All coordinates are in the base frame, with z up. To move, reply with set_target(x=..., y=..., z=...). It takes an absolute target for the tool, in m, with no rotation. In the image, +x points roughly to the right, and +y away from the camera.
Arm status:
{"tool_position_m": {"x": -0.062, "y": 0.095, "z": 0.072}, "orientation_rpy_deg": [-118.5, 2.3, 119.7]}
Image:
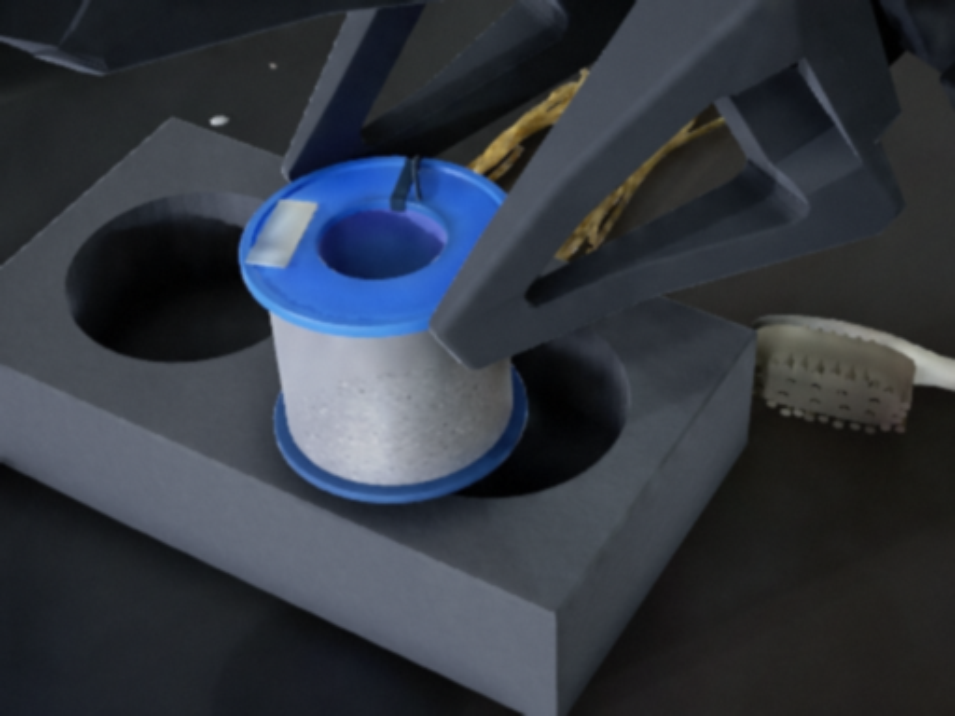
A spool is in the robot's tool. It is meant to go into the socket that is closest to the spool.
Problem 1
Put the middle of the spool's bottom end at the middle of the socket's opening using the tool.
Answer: set_target(x=-0.045, y=0.102, z=0.069)
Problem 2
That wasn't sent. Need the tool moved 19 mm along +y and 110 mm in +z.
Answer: set_target(x=-0.062, y=0.114, z=0.182)
